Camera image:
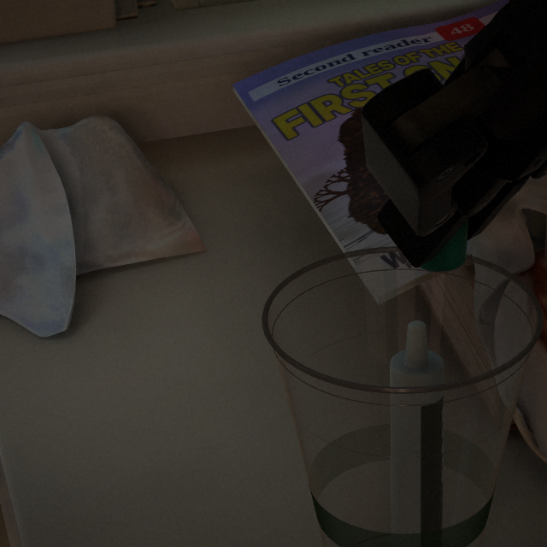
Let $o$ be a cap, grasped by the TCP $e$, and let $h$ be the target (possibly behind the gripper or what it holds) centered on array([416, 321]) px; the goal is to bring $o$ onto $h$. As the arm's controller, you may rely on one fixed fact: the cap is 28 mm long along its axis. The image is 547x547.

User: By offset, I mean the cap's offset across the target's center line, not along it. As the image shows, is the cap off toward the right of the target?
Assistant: Yes
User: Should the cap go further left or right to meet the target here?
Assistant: left
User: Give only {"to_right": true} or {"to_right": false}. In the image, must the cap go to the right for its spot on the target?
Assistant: {"to_right": false}
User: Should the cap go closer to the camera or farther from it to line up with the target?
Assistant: Farther
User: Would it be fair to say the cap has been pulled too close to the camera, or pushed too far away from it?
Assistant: pulled
